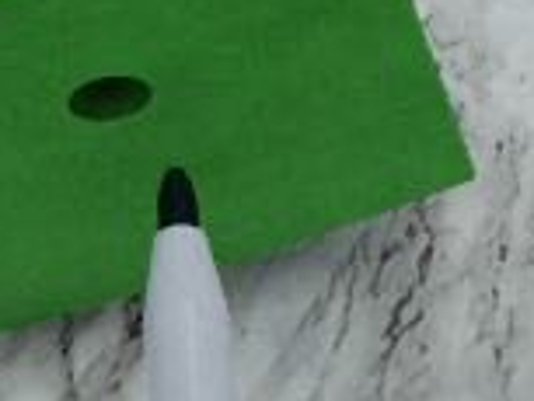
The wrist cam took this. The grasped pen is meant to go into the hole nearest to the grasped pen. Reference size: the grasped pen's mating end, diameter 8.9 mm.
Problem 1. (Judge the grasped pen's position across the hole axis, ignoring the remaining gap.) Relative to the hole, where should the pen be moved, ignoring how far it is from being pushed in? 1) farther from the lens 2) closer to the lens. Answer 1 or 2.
2

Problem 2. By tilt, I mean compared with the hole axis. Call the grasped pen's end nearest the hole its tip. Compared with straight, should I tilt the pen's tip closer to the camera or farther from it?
Closer to the camera.

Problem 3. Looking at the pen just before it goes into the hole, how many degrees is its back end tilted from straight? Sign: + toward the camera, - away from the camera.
+4°

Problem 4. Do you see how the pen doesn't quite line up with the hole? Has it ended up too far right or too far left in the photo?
It's ended up too far right.

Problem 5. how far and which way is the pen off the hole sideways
5.7 mm right

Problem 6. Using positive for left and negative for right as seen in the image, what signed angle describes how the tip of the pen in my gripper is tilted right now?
-7°

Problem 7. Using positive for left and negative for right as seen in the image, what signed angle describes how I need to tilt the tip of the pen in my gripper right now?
7°
